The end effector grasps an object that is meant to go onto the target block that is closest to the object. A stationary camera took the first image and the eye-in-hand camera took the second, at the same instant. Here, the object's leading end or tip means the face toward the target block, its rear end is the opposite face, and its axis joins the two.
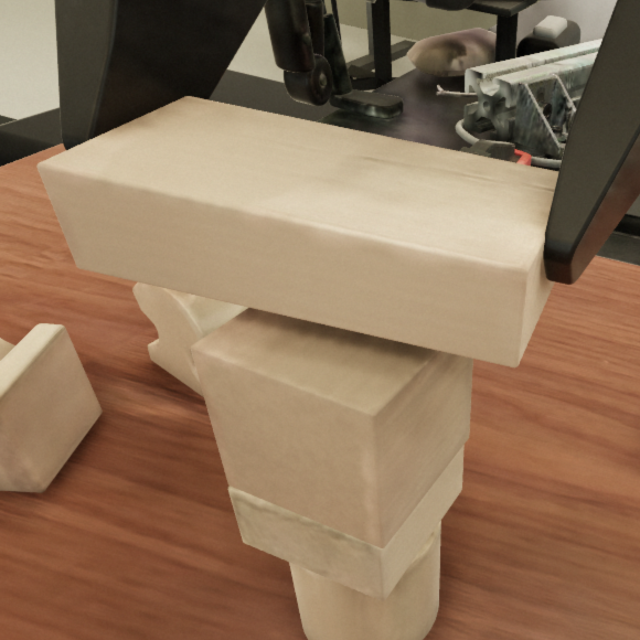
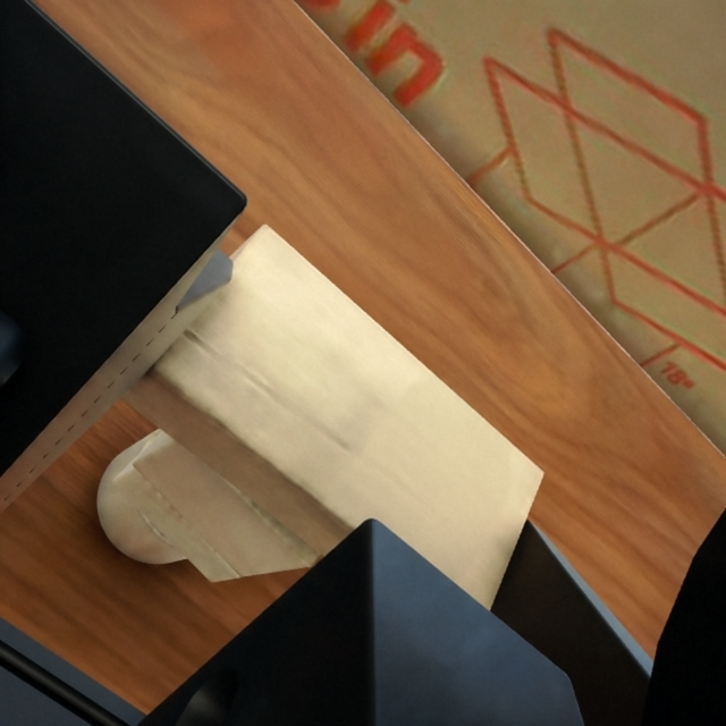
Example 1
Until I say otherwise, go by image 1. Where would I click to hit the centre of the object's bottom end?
[341, 265]
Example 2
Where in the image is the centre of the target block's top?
[344, 326]
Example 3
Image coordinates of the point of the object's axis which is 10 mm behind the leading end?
[334, 200]
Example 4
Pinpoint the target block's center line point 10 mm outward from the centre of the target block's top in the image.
[338, 266]
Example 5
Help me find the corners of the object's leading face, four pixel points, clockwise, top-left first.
[75, 269], [208, 185], [564, 262], [517, 370]
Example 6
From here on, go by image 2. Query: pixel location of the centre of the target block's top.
[303, 440]
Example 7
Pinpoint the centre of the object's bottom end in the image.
[325, 447]
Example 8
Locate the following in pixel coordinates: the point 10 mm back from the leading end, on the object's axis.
[358, 434]
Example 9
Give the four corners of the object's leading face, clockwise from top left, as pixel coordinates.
[225, 259], [489, 487], [424, 635], [117, 397]
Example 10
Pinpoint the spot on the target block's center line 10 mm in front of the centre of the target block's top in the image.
[333, 427]
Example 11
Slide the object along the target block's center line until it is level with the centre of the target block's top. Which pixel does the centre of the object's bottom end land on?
[300, 457]
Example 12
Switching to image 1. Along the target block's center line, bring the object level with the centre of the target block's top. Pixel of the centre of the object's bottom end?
[346, 314]
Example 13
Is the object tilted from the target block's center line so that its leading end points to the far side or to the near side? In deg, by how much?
1 degree to the far side
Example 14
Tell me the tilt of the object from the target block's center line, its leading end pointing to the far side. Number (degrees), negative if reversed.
1
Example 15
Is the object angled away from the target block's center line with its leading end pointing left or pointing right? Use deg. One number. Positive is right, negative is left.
1
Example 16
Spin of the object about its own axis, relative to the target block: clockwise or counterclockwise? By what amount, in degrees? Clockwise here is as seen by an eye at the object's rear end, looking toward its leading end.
8 degrees counterclockwise
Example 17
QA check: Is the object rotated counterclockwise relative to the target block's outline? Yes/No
Yes
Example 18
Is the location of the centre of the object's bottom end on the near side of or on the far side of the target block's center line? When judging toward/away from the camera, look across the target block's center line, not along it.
far side
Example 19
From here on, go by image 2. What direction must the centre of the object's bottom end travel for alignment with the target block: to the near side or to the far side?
far side
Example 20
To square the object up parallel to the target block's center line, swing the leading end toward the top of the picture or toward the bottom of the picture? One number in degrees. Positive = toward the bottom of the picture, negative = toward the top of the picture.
-1
